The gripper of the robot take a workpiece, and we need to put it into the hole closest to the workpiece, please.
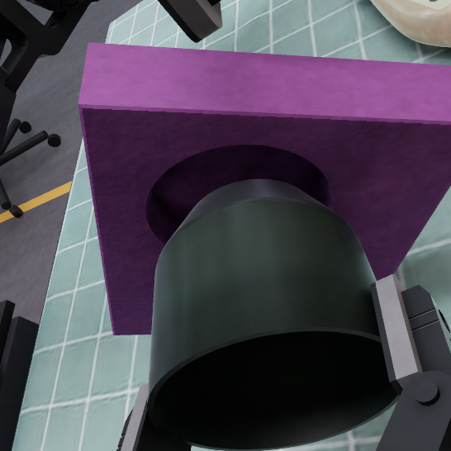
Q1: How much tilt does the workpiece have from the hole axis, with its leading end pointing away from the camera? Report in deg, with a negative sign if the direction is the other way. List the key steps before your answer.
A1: If it were straight, the workpiece would be seen about 53° from end-on
It's seen about 48° from end-on
Its tail end leans 53 - 48 = 5° toward the camera, so its leading end points away from the camera
Final answer: 5
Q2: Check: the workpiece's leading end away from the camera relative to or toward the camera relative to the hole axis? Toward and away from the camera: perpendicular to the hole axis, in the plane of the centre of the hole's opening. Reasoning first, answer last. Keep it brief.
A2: Leading end at (251, 227), hole at (239, 212)
Gap along the axis ≈ 3.1 mm
Pushed straight in, it lands at (251, 221)
Its miss has a component of 9.8 px away from the camera
Scale that way ≈ 1.65 px/mm
Offset = 9.8 / 1.65 = 5.9 mm
Final answer: away
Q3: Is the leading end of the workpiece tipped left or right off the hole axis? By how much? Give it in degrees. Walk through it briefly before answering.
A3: Leading end at (251, 227)
50 mm back along its center line: (271, 344)
If it were straight, that would be at (265, 351)
The difference has a component of 6.1 px right
At about 3.16 px/mm, that's 6.1 / 3.16 = 1.9 mm
Its tail end leans asin(1.9 / 50) = 2° that way, so its leading end points left
Final answer: 2° left
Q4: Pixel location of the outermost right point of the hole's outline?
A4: (331, 202)
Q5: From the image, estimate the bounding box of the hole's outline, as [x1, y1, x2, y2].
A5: [145, 144, 332, 263]
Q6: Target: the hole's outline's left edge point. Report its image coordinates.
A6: (147, 222)
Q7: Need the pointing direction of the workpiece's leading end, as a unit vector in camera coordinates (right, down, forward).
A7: [-0.11, -0.73, 0.68]
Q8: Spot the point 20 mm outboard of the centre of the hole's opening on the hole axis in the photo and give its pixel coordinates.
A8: (244, 257)
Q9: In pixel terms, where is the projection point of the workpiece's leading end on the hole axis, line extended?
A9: (240, 219)
